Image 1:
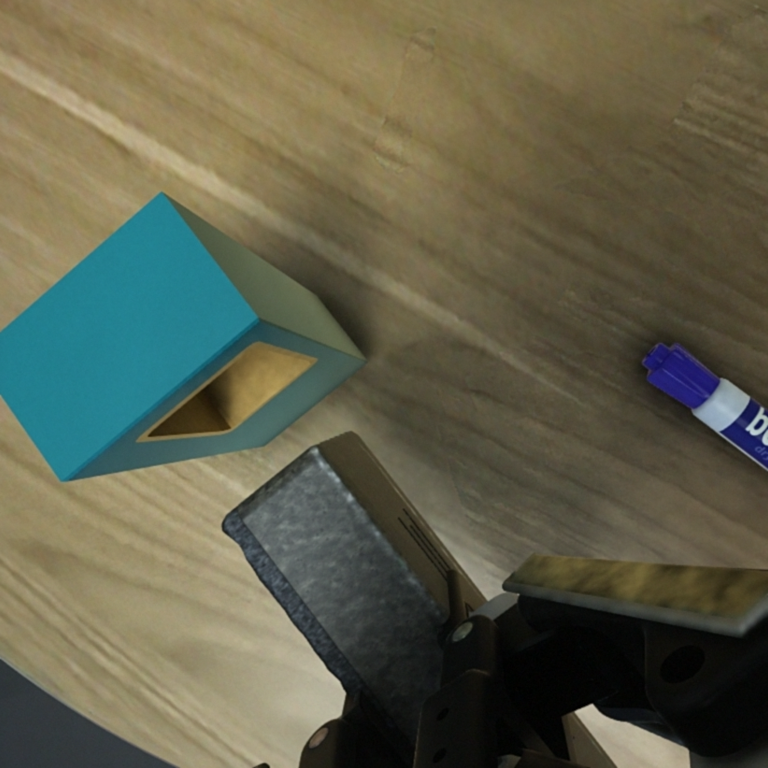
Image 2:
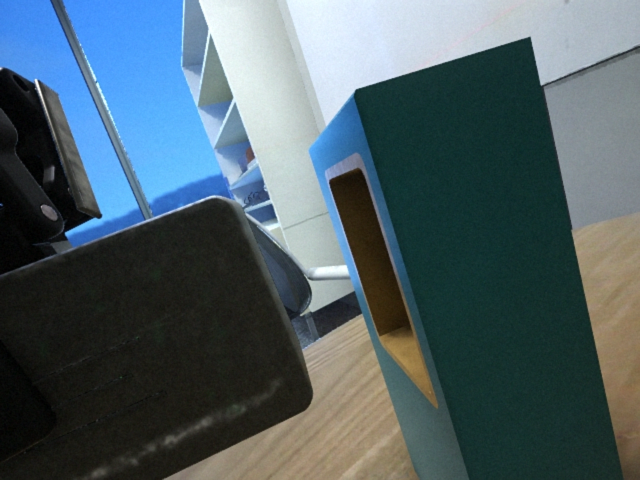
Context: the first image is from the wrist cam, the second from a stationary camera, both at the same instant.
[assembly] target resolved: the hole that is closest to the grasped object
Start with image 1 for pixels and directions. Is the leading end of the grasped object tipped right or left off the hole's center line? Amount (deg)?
left, 1°
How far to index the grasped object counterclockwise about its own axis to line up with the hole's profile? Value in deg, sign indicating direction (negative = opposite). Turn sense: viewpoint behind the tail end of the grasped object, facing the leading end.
-1
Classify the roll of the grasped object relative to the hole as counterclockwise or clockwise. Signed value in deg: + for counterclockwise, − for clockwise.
1
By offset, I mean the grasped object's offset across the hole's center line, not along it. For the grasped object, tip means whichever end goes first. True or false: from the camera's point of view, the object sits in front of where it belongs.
True
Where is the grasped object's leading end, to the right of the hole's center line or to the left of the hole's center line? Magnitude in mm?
left, 0.4 mm
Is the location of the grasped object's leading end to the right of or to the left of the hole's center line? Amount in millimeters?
left, 0.4 mm
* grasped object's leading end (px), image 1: (292, 468)
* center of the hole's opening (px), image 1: (239, 395)
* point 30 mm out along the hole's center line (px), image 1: (304, 481)
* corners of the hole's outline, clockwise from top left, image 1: (142, 438), (253, 346), (313, 362), (229, 430)
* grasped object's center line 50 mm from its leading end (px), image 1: (410, 621)
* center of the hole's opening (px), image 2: (372, 272)
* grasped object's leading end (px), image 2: (273, 287)
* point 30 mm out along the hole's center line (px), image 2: (267, 313)
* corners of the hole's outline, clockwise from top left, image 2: (327, 180), (361, 166), (433, 398), (379, 337)
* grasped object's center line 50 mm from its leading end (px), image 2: (73, 372)
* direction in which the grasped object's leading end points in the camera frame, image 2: [0.92, -0.38, 0.13]
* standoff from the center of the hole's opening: 25.9 mm
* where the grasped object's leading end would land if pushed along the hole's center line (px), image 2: (367, 252)
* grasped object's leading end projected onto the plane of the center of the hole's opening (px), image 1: (235, 391)
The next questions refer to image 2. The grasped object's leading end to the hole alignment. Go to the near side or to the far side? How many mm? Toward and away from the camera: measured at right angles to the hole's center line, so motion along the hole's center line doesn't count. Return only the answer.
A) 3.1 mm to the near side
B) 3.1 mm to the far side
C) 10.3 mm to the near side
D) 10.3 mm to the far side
B
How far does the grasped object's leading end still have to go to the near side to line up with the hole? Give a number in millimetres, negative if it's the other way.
-3.1
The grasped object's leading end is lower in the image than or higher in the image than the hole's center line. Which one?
higher
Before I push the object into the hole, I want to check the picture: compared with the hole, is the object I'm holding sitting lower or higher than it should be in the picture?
higher
